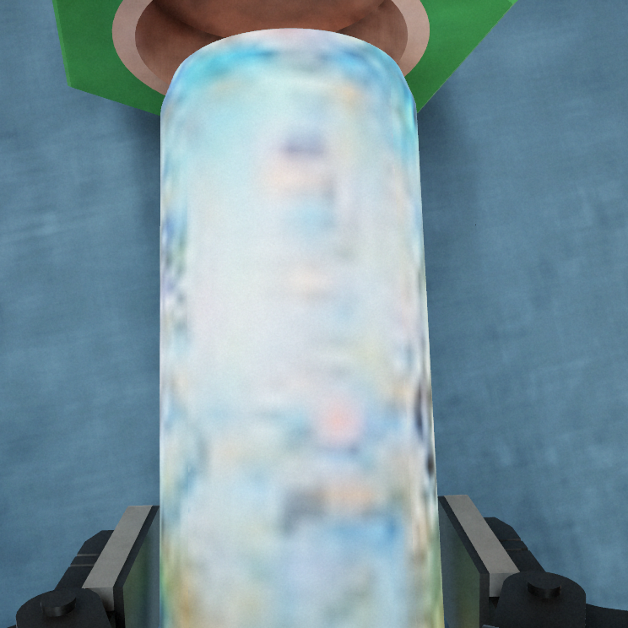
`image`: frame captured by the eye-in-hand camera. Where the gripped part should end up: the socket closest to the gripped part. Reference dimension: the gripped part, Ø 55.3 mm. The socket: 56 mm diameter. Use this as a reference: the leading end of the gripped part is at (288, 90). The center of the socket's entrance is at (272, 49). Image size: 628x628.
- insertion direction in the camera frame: [-0.04, -0.99, 0.15]
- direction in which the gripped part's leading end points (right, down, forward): [-0.03, -0.99, 0.15]
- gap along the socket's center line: 0.46 cm
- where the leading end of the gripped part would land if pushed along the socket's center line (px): (287, 70)
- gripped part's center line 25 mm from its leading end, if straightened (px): (292, 199)
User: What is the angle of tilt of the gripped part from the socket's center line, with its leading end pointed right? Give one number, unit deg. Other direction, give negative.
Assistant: 0
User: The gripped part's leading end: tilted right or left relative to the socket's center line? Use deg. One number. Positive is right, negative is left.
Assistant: 0
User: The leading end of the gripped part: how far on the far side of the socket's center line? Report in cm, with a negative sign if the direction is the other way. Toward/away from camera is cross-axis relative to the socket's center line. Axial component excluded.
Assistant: 0.92
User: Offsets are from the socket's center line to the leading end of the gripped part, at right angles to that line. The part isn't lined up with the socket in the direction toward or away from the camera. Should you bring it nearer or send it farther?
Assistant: Nearer
